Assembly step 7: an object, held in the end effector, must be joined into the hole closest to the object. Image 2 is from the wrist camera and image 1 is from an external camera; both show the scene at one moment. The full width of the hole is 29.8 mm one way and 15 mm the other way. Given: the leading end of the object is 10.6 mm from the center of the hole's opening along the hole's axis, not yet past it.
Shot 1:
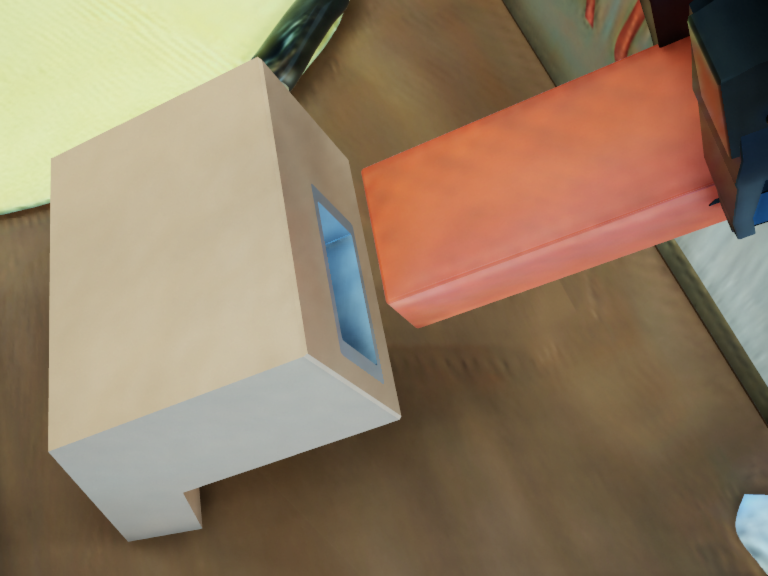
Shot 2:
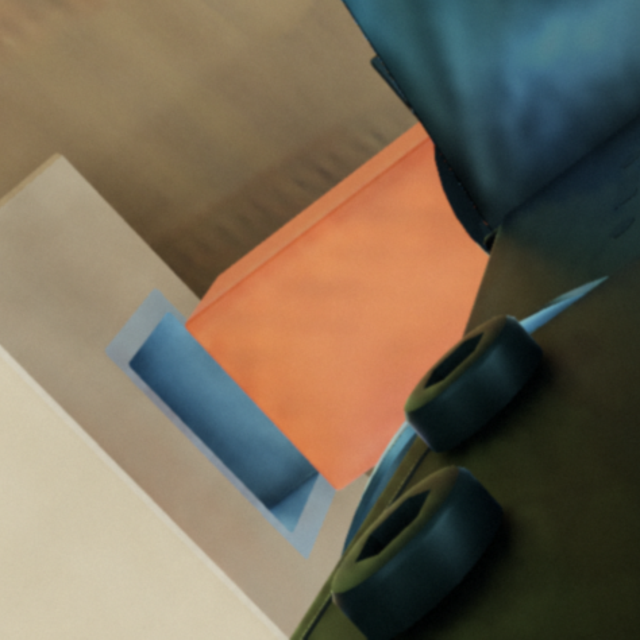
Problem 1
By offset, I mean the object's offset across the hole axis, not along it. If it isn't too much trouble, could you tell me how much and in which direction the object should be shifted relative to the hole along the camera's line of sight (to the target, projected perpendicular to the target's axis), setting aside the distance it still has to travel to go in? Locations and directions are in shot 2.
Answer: 4 mm away from the camera
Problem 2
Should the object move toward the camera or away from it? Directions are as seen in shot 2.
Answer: away
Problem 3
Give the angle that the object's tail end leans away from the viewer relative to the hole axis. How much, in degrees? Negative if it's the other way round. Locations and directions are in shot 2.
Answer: -1
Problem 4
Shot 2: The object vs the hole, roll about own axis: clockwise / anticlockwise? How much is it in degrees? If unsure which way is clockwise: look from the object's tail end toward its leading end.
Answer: 1° anticlockwise
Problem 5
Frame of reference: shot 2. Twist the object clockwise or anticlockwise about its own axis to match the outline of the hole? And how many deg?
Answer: 1° clockwise
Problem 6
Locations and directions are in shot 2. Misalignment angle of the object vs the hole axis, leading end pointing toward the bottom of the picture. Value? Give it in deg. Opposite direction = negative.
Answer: -1
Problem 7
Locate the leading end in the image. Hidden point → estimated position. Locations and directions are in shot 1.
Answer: (387, 249)
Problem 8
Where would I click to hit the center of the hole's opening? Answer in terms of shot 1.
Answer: (347, 282)
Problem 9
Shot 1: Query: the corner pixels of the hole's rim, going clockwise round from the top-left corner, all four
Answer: (317, 200), (351, 234), (377, 366), (342, 339)
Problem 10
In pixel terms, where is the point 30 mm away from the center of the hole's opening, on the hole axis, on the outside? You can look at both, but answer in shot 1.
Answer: (496, 224)
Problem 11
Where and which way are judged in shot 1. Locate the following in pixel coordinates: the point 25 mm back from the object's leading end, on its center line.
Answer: (517, 198)
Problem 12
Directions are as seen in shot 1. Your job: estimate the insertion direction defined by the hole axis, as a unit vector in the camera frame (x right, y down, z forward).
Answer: [-0.90, 0.35, 0.28]
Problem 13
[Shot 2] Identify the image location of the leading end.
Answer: (275, 383)
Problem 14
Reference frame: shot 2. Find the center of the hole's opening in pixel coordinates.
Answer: (228, 419)
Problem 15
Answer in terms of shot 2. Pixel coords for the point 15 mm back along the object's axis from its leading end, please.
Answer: (365, 315)
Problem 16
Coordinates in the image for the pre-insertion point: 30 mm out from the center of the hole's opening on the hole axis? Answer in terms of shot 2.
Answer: (402, 282)
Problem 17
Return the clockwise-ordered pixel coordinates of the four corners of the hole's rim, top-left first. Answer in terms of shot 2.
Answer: (168, 310), (321, 469), (292, 534), (127, 364)
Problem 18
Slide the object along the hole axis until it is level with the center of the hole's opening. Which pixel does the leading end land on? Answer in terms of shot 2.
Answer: (213, 432)
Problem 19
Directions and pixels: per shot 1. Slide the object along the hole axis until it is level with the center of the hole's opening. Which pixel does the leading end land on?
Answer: (336, 269)
